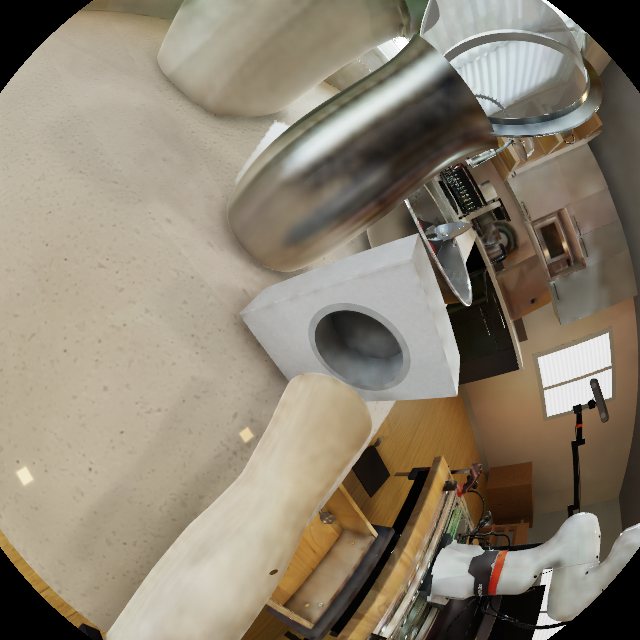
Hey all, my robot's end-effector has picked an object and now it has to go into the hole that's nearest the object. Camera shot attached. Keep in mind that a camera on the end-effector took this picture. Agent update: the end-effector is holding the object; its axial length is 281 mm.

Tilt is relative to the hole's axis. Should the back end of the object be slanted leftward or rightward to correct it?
It should be slanted rightward.

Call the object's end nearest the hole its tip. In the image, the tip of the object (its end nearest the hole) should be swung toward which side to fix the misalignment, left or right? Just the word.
left

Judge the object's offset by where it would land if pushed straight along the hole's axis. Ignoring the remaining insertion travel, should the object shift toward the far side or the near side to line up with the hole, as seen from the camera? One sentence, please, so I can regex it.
It should shift toward the near side.
